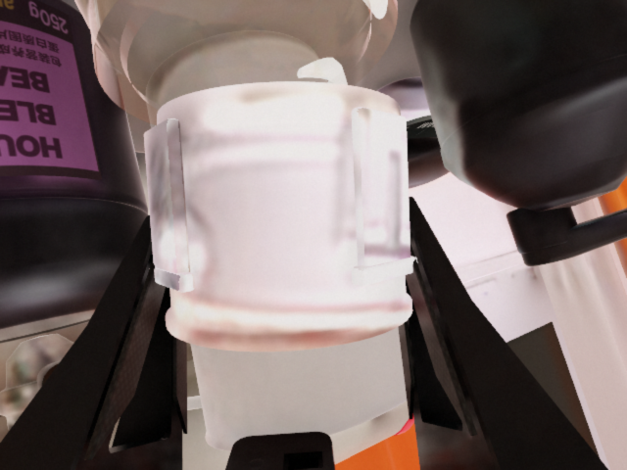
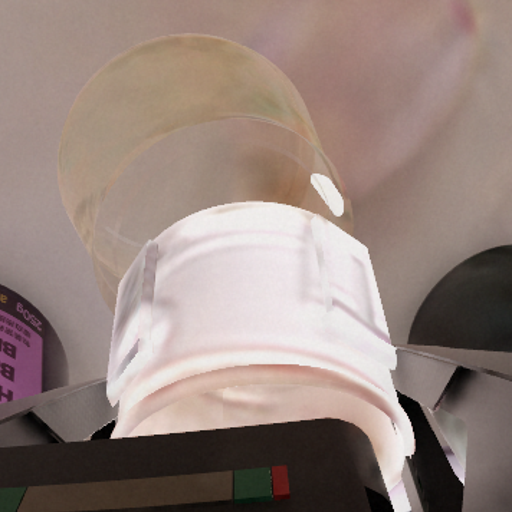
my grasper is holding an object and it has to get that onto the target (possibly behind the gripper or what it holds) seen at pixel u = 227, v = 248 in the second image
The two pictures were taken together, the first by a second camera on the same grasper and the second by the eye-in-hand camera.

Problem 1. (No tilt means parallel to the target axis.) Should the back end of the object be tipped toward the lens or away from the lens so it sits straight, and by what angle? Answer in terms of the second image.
Toward the lens, 8°
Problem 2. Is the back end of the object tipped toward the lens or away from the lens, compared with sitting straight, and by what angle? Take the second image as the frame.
Away from the lens, 8°
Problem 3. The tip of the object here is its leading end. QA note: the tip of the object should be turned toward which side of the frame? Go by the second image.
Left
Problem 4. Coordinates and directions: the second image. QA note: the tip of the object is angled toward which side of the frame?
Right
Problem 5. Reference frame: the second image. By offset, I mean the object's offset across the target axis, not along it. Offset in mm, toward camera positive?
-10.5 mm
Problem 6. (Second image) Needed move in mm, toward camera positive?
10.5 mm
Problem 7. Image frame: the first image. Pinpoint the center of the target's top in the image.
(256, 66)
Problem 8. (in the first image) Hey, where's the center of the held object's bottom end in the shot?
(281, 117)
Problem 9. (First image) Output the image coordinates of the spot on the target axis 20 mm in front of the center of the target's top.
(276, 140)
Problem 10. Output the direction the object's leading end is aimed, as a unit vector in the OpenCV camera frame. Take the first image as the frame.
[-0.05, -1.00, -0.07]
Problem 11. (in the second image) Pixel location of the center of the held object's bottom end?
(250, 296)
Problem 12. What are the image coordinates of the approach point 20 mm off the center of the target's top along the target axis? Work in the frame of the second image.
(244, 285)
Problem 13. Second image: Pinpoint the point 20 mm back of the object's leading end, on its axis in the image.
(254, 354)
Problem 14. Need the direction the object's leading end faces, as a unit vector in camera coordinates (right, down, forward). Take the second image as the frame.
[-0.10, -0.77, 0.63]
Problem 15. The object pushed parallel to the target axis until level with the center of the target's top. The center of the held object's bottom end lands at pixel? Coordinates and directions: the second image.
(241, 278)
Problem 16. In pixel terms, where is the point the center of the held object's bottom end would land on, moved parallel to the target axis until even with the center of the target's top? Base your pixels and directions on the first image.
(271, 83)
